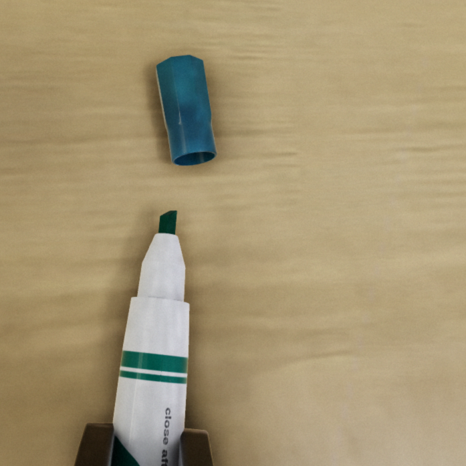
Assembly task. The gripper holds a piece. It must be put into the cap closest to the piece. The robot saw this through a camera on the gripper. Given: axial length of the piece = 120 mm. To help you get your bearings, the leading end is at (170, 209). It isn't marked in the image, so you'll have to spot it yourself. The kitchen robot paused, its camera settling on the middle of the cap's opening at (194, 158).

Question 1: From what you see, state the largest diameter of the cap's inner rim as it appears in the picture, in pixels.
41
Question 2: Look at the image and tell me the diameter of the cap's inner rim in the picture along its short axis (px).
12
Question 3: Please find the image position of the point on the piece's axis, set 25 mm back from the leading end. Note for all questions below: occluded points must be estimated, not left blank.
(161, 303)
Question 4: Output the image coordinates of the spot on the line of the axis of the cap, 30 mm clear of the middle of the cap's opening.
(211, 259)
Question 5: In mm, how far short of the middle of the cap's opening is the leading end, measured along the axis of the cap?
15.7 mm
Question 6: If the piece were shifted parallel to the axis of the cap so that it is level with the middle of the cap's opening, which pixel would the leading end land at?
(163, 157)
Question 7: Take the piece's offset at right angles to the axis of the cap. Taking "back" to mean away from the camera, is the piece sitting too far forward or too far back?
too far forward
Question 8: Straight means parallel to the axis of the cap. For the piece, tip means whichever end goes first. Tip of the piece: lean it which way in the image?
Left
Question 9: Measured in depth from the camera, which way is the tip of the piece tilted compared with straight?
Away from the camera
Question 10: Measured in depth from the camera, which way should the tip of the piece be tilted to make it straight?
Toward the camera
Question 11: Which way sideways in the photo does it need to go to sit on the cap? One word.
right
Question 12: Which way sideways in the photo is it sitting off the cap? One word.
left
